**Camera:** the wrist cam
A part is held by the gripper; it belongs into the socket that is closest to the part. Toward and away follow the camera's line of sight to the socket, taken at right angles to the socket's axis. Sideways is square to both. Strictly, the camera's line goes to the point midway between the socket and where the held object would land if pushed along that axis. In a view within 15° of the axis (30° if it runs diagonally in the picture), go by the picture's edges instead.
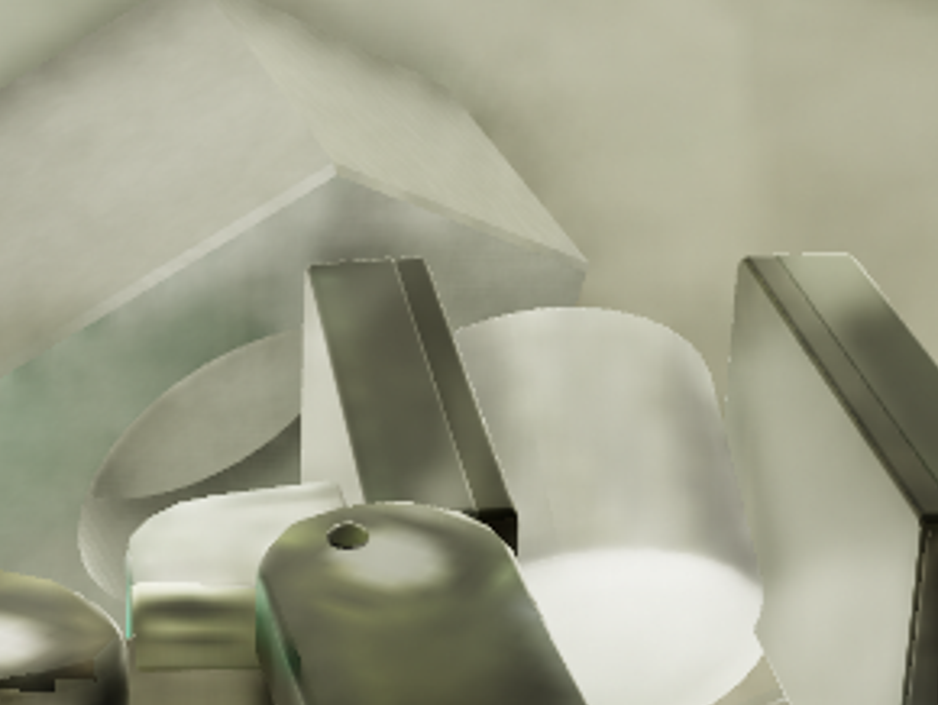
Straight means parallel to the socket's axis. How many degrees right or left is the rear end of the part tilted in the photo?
19.8° left.
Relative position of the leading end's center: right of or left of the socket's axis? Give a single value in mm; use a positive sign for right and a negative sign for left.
16.8
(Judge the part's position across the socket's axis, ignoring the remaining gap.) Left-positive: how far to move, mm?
16.8 mm
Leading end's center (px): [533, 418]
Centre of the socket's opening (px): [258, 472]
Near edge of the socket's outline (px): [184, 377]
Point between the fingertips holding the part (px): [563, 428]
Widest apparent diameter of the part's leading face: 361 px
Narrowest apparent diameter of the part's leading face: 208 px
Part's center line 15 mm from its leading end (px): [577, 615]
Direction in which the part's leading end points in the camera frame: [-0.09, -0.74, 0.66]
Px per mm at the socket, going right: 15.2
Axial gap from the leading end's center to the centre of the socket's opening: 6.4 mm
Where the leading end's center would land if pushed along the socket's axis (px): [484, 353]
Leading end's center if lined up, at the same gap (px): [302, 542]
